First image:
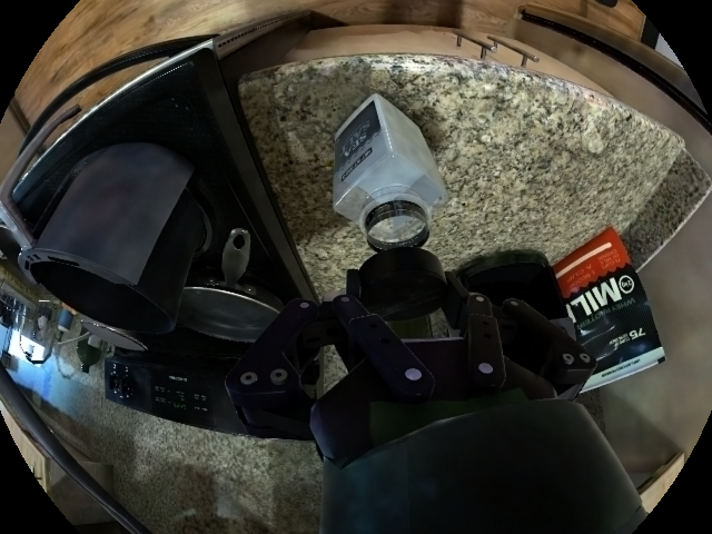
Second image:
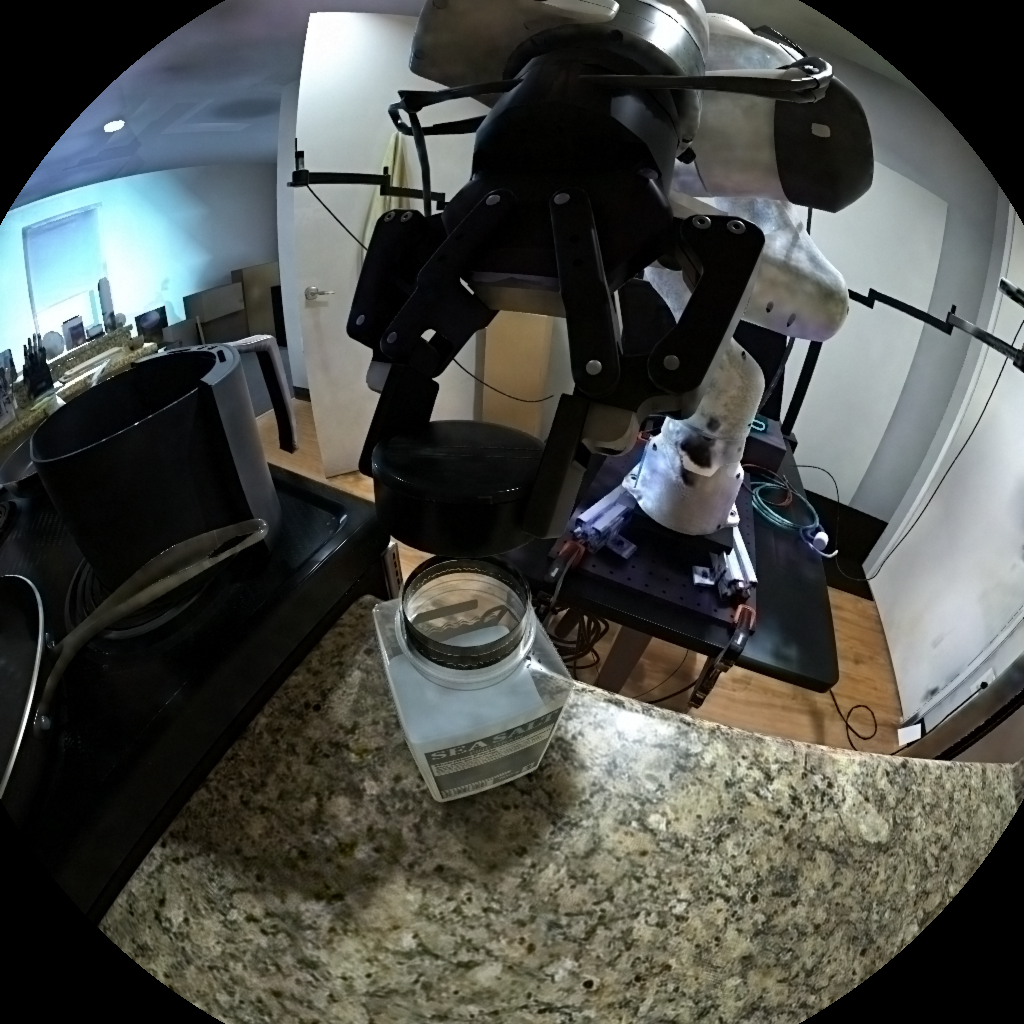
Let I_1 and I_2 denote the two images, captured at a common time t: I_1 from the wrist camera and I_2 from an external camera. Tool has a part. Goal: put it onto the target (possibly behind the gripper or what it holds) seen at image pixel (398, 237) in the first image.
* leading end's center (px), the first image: (400, 275)
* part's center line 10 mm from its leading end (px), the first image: (402, 288)
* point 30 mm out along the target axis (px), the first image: (404, 273)
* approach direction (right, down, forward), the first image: [-0.04, -0.84, 0.54]
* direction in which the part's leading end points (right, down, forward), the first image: [-0.01, -0.78, 0.63]
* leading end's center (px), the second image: (462, 505)
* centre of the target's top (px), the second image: (464, 593)
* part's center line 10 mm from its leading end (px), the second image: (463, 476)
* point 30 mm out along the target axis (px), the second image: (464, 531)
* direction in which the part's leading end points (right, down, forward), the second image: [-0.10, 0.85, 0.52]
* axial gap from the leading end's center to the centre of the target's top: 35 mm
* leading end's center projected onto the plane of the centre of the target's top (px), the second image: (463, 580)
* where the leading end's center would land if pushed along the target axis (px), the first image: (393, 233)
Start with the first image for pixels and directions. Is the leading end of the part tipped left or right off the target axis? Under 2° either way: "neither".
neither
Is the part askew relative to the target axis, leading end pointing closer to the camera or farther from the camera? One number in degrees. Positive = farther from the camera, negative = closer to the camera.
6.8
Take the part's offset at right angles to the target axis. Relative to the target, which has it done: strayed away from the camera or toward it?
toward
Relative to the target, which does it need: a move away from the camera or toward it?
away
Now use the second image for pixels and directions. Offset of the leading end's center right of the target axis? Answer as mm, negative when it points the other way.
-1
